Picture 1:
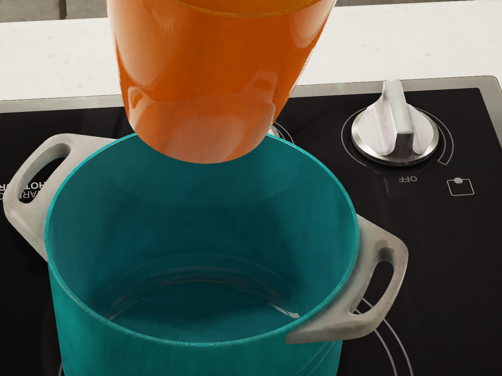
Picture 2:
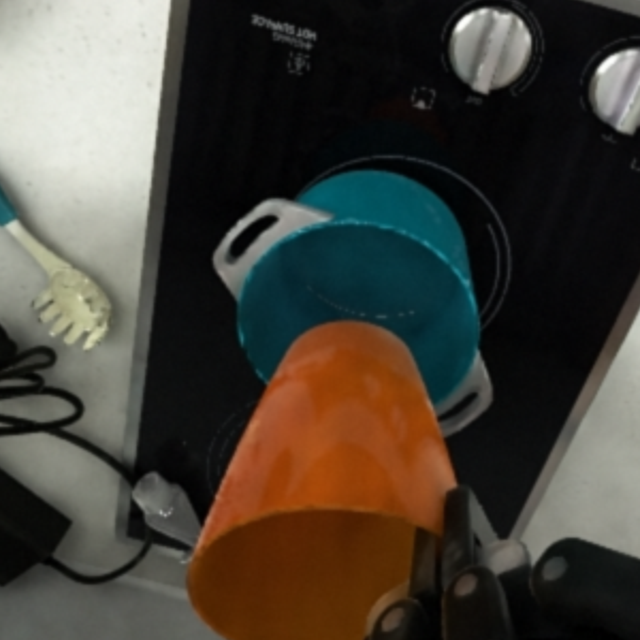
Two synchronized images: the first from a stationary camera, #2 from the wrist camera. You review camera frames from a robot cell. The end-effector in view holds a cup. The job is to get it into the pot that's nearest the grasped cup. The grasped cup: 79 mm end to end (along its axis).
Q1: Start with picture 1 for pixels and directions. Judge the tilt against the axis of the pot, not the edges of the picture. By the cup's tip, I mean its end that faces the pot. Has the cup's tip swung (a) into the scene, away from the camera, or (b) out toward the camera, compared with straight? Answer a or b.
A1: a
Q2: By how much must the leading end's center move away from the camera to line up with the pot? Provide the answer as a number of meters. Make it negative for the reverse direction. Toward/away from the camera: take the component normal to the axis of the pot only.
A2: -0.0137
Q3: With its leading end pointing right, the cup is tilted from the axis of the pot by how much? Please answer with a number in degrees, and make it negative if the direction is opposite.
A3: -6.3
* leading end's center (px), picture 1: (197, 112)
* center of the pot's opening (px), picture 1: (202, 225)
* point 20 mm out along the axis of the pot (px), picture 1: (202, 185)
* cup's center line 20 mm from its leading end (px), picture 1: (204, 70)
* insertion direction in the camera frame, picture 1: [-0.03, 0.72, 0.69]
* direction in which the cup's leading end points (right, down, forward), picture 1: [-0.14, 0.66, 0.74]
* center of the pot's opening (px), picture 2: (356, 330)
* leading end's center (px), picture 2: (349, 368)
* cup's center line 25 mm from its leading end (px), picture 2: (345, 423)
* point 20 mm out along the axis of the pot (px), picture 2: (350, 359)
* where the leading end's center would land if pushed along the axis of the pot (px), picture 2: (362, 306)
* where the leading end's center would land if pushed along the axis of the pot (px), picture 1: (197, 198)
